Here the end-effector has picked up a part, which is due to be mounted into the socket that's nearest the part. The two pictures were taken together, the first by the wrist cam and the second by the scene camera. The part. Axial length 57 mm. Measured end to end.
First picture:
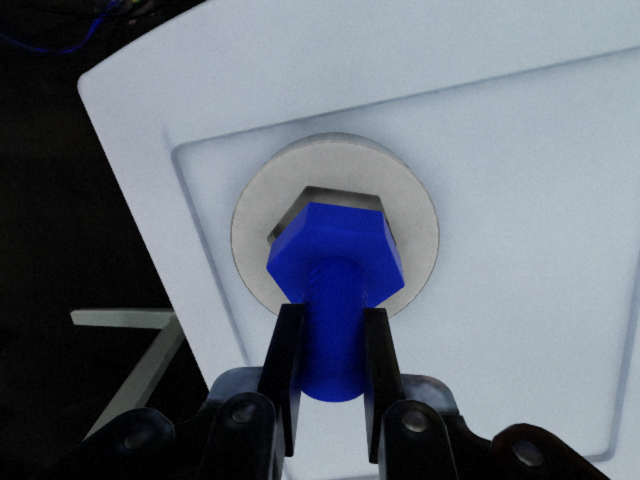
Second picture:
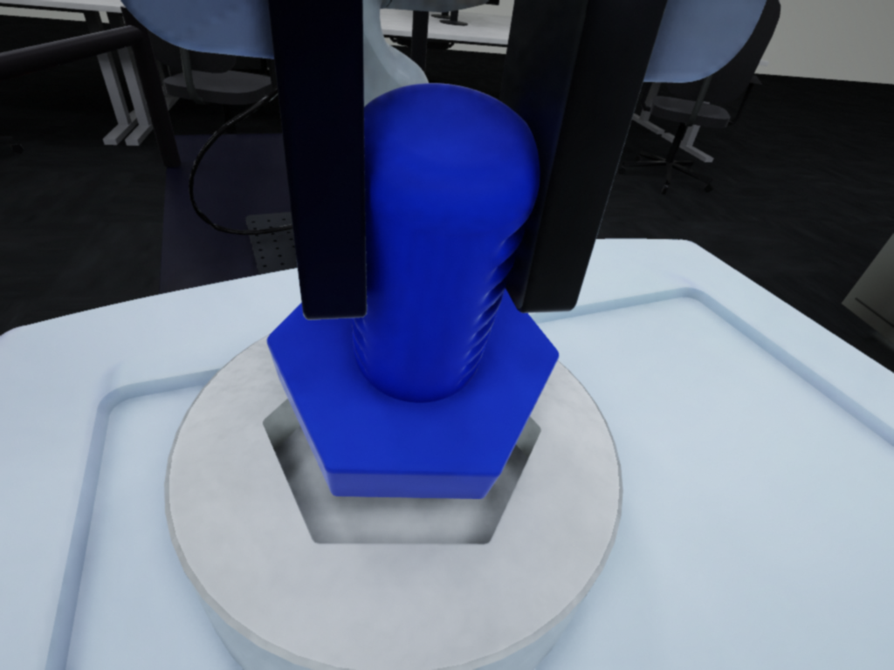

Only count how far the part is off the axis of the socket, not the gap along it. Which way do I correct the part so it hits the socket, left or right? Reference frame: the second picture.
left
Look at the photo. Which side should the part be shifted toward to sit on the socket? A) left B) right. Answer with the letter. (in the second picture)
A
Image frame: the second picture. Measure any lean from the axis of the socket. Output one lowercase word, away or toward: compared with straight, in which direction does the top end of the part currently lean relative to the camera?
toward
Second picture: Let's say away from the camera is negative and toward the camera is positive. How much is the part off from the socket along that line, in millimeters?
-2.9 mm
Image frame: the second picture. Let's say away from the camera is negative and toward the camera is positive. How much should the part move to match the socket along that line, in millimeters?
+2.9 mm
